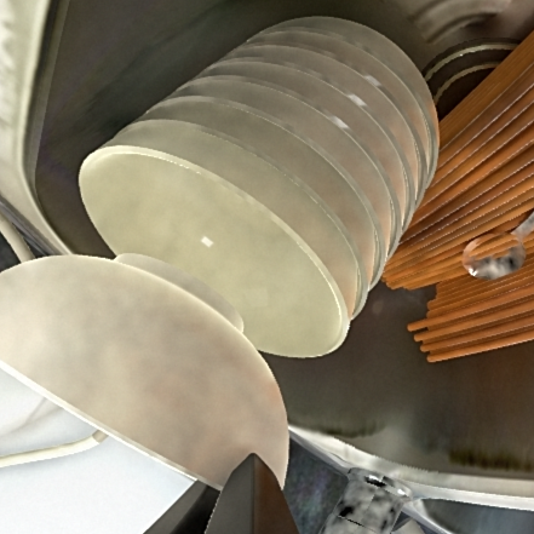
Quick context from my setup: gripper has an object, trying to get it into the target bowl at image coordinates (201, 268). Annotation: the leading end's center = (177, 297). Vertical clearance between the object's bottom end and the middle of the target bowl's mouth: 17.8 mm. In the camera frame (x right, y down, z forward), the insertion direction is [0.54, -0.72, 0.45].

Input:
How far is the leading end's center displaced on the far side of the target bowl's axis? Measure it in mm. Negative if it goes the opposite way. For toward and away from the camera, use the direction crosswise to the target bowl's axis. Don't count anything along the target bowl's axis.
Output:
-9.7
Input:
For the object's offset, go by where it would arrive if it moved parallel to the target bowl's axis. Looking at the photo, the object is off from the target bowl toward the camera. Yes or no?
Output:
Yes
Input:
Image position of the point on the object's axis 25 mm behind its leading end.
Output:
(141, 361)
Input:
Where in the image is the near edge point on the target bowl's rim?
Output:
(247, 202)
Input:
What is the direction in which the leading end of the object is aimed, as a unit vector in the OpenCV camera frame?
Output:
[0.46, -0.77, 0.45]
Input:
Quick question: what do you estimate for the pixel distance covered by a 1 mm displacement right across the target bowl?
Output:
2.7
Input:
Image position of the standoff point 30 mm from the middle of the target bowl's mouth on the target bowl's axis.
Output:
(155, 333)
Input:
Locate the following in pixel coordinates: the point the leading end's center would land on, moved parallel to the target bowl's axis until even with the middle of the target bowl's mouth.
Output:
(205, 258)
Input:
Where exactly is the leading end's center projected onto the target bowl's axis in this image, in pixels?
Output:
(174, 306)
